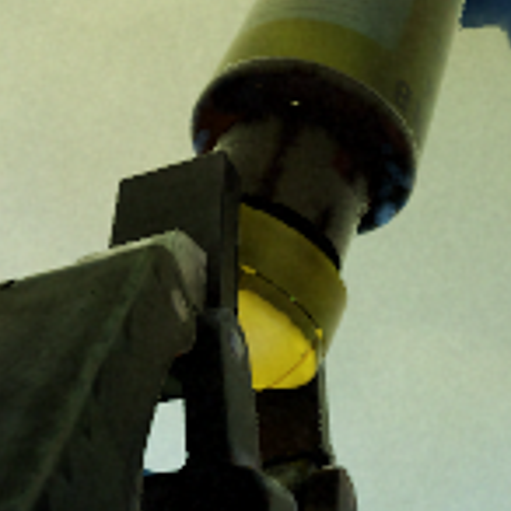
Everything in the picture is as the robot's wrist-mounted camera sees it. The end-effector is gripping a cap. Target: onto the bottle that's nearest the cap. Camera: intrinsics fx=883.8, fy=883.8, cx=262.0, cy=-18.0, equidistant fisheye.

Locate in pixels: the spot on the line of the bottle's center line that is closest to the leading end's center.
(254, 262)
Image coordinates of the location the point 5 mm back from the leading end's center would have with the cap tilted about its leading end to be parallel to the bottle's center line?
(242, 287)
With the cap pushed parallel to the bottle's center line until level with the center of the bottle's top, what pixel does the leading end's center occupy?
(257, 254)
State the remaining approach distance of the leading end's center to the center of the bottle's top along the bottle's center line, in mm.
3.2 mm
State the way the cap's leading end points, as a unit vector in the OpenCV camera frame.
[0.42, -0.58, 0.70]
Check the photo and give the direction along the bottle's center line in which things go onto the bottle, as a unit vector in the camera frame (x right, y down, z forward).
[0.33, -0.57, 0.76]
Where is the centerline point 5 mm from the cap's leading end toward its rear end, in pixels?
(240, 287)
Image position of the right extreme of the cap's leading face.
(343, 313)
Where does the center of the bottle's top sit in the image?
(259, 249)
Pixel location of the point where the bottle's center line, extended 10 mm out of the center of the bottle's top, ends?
(242, 290)
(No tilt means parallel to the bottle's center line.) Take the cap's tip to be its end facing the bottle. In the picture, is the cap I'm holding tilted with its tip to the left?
No
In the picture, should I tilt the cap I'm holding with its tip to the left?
Yes
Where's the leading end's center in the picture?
(251, 267)
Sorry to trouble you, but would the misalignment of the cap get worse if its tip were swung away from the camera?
No
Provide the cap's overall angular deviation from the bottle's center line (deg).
6
